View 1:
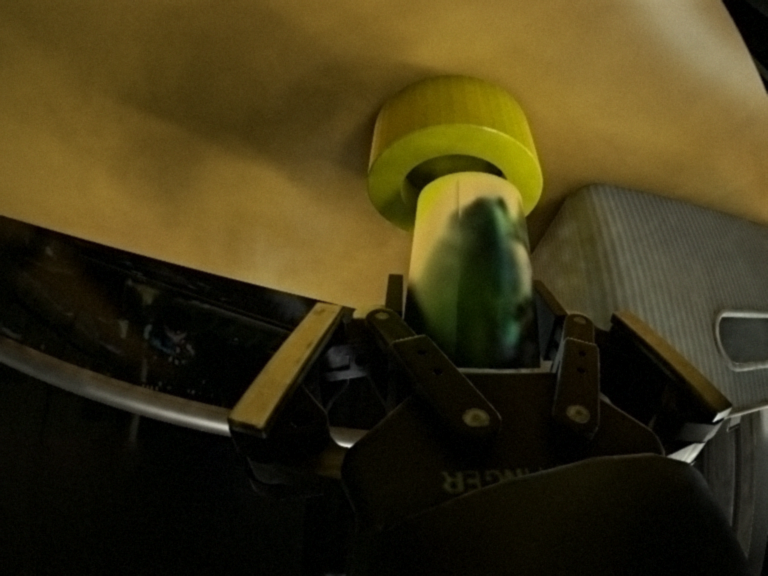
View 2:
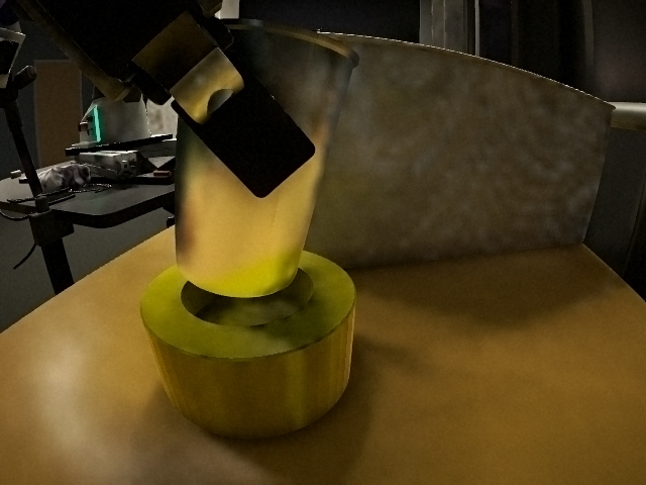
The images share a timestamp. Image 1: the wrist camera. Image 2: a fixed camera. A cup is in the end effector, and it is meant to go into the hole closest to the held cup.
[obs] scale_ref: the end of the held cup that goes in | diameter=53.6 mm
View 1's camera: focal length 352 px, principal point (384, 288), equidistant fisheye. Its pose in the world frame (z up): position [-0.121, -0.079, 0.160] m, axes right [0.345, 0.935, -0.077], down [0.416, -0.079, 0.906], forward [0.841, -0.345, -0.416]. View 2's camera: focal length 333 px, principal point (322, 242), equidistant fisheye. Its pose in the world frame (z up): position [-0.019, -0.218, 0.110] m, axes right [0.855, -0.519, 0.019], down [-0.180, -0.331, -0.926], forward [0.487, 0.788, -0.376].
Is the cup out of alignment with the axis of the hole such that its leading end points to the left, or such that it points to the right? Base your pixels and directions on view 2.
Left
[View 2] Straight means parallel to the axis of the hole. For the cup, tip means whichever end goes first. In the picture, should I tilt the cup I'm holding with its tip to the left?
No
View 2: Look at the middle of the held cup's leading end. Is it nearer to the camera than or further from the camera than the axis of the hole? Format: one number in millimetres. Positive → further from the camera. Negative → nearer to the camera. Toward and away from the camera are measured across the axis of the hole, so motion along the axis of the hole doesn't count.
6.8
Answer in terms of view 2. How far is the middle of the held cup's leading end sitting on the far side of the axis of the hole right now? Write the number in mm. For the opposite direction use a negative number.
6.8
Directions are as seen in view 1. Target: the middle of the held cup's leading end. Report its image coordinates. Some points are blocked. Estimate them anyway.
(469, 196)
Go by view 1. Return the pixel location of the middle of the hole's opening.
(455, 193)
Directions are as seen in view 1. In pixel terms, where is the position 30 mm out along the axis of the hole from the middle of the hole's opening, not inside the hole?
(457, 242)
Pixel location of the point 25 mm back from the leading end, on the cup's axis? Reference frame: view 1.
(470, 242)
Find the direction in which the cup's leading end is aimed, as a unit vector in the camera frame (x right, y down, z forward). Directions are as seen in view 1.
[0.07, -0.97, 0.25]
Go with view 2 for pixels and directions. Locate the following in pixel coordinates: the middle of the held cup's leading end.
(235, 270)
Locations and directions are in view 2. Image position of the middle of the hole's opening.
(246, 286)
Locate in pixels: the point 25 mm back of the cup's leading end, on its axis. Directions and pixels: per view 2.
(242, 214)
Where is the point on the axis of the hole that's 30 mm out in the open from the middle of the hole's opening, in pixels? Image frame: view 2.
(241, 217)
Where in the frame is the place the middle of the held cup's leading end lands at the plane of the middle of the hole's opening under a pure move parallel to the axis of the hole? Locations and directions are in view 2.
(236, 279)
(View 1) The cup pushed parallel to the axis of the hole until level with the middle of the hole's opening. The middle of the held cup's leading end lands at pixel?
(469, 189)
